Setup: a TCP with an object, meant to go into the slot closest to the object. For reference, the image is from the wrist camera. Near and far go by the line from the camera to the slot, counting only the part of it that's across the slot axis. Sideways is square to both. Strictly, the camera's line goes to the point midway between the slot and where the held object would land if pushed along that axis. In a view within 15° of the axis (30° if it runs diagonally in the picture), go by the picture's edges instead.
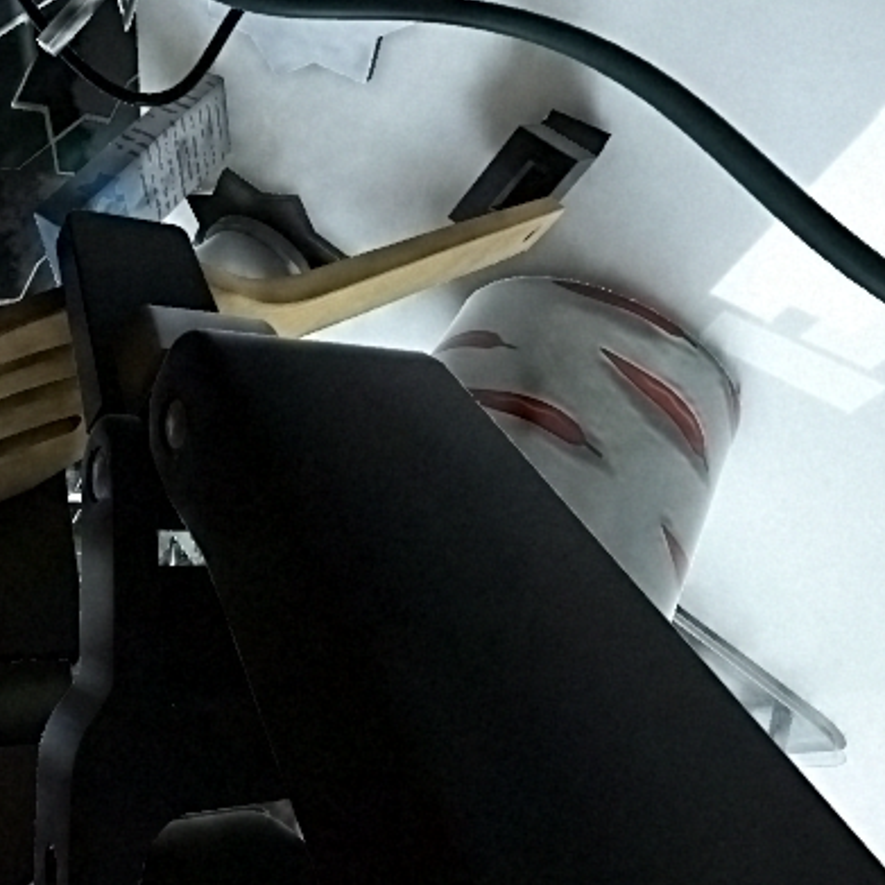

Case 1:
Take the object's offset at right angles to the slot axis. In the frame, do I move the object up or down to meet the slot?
up

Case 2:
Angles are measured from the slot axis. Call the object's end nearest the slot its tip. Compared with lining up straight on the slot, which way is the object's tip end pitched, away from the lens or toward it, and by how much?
Toward the lens, 3°

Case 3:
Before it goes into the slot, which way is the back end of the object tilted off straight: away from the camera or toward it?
The back end is tilted 3° away from the camera.

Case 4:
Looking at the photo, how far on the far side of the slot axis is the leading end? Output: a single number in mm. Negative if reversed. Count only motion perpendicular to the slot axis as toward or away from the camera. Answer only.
-3.7

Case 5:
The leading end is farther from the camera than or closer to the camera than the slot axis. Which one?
Closer
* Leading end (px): (541, 222)
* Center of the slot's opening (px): (518, 189)
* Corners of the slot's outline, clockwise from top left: (529, 159), (546, 170), (507, 217), (491, 206)
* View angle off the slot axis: 16°

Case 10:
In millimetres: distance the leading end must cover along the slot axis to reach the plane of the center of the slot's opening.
Unclear at this size: about 0 to 29 mm. A closer look would settle it.
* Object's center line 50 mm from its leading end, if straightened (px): (502, 238)
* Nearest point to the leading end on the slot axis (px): (515, 189)
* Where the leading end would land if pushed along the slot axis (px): (544, 221)
